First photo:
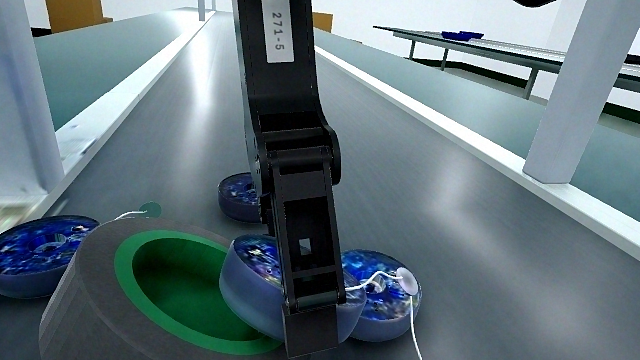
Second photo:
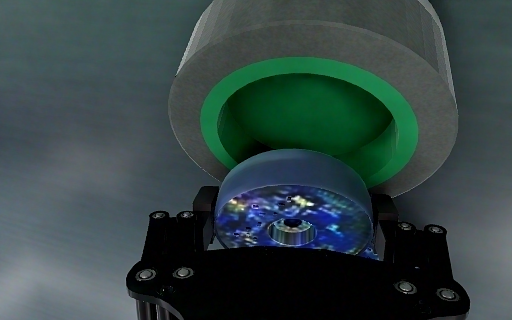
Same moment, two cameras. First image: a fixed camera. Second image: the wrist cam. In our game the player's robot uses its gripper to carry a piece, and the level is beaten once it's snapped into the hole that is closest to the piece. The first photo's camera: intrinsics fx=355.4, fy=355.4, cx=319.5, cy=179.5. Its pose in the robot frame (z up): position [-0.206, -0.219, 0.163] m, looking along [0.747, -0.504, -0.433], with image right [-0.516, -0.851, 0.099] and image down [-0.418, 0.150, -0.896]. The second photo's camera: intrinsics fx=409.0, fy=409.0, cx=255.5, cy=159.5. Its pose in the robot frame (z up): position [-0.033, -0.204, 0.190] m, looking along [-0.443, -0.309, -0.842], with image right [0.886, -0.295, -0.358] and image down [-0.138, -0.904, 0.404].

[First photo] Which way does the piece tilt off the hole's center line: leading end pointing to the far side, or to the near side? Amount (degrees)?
Near side, 2.4 degrees
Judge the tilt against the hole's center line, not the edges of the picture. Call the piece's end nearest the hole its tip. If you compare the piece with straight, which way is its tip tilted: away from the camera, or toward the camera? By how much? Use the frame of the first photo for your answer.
Toward the camera, 2.4 degrees
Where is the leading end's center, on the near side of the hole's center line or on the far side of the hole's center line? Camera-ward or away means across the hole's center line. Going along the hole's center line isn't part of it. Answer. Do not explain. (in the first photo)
Far side
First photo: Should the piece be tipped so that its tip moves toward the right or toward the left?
Its tip should move toward the left.
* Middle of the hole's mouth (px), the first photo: (211, 282)
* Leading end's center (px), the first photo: (283, 306)
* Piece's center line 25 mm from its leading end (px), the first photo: (304, 256)
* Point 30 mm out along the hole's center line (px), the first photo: (245, 225)
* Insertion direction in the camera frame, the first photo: [-0.52, 0.85, 0.12]
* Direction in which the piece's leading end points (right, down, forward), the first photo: [-0.39, 0.92, 0.08]
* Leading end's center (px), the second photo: (293, 195)
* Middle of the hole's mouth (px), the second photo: (304, 140)
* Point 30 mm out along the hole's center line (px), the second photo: (296, 210)
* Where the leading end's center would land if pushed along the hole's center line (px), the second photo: (294, 186)
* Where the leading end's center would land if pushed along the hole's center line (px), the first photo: (279, 313)
